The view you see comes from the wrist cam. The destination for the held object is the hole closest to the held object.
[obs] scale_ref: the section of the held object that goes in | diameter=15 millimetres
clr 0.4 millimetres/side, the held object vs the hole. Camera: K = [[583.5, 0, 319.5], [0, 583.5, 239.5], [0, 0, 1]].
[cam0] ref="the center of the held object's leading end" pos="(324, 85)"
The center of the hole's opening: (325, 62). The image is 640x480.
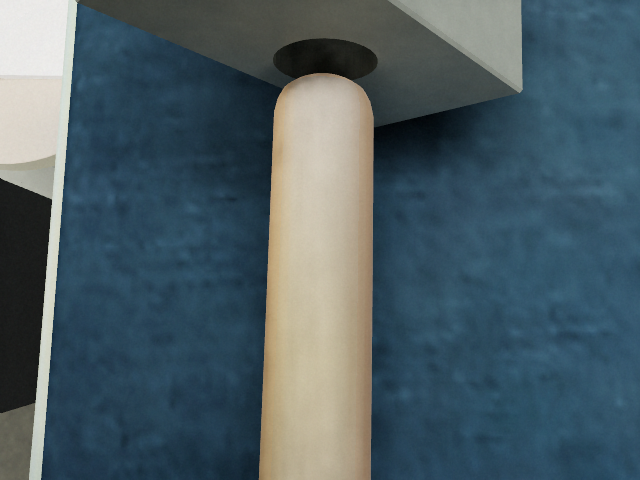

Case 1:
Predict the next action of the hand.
Swing the held object's back end 3° away from the viewer, pivoting on its leading end. Then guide it straight in.
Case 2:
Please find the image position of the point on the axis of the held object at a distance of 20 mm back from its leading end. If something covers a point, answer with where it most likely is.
(318, 215)
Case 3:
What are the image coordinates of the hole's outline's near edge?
(326, 38)
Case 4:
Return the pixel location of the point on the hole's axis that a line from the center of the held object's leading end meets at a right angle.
(324, 85)
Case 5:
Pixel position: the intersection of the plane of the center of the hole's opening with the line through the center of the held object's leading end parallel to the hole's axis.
(325, 62)
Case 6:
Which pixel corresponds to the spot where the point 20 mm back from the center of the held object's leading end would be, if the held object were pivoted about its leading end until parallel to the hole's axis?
(320, 216)
